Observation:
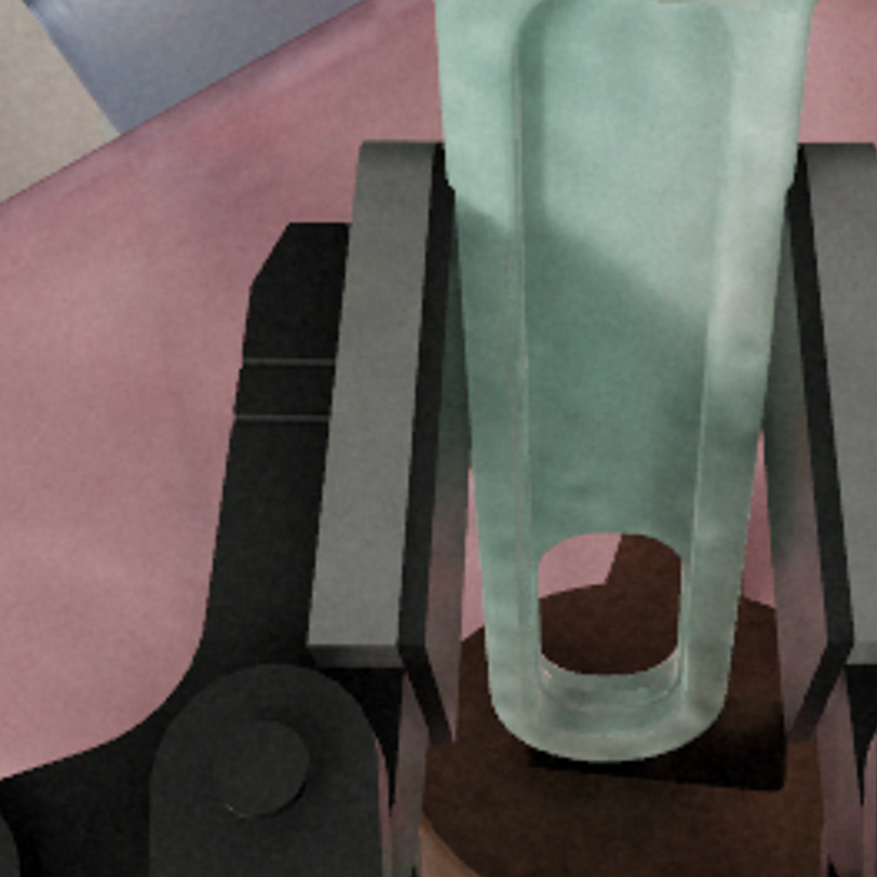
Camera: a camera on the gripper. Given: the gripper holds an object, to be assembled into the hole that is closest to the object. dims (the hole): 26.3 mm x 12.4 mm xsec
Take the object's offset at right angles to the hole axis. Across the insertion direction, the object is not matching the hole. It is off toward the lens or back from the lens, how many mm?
Toward the lens, 2.1 mm.
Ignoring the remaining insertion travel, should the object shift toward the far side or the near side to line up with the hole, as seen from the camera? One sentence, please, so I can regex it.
It should shift toward the far side.
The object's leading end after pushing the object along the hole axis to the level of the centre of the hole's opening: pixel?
(606, 746)
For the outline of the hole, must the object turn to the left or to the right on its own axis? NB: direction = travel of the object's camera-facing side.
Left
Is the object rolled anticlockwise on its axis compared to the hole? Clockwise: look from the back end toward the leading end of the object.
Yes
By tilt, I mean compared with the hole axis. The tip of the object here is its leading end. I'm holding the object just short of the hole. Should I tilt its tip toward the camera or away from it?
Toward the camera.
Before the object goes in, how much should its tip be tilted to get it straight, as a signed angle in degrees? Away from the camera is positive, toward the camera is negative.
-10°
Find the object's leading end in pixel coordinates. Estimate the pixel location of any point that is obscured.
(606, 732)
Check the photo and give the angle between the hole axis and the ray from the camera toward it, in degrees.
46°
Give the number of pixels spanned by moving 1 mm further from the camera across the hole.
7.3
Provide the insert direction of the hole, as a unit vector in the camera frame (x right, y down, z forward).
[-0.03, 0.87, 0.49]
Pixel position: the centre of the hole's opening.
(651, 732)
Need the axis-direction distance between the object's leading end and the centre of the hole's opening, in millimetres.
1.8 mm
